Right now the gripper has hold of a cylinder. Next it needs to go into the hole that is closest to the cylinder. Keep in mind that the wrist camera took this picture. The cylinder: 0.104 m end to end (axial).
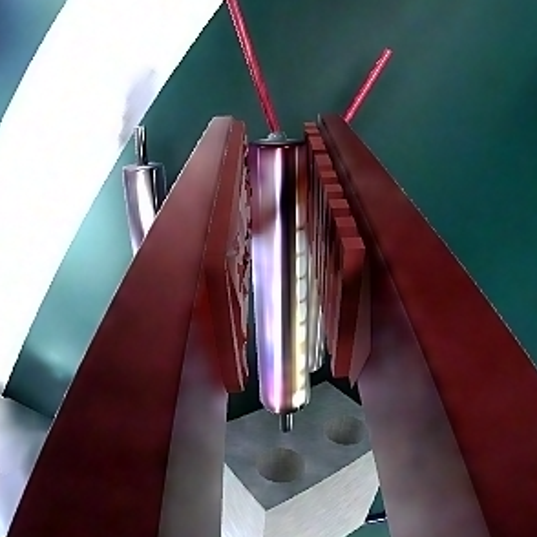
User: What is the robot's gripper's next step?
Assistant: Tilt the cylinder's tail end 6° right, pivoting on its leading end. Move the cylinder 2.5 mm towards the camera. Then slide it straight in.
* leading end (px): (285, 429)
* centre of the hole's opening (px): (280, 464)
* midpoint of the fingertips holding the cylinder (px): (277, 169)
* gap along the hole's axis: 12.1 mm
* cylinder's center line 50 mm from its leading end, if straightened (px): (305, 247)
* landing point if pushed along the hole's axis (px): (282, 458)
